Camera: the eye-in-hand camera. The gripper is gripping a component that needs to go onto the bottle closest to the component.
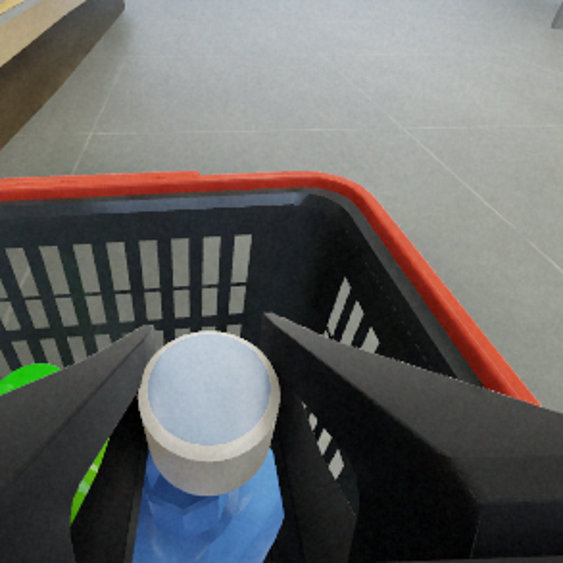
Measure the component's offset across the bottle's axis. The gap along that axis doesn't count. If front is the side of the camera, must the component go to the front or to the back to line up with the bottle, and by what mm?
To the front, 1.3 mm.
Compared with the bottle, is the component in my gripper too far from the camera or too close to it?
It's too far from the camera.
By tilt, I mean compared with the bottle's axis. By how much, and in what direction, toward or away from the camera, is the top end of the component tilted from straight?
3° toward the camera
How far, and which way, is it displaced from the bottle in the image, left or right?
6.7 mm right
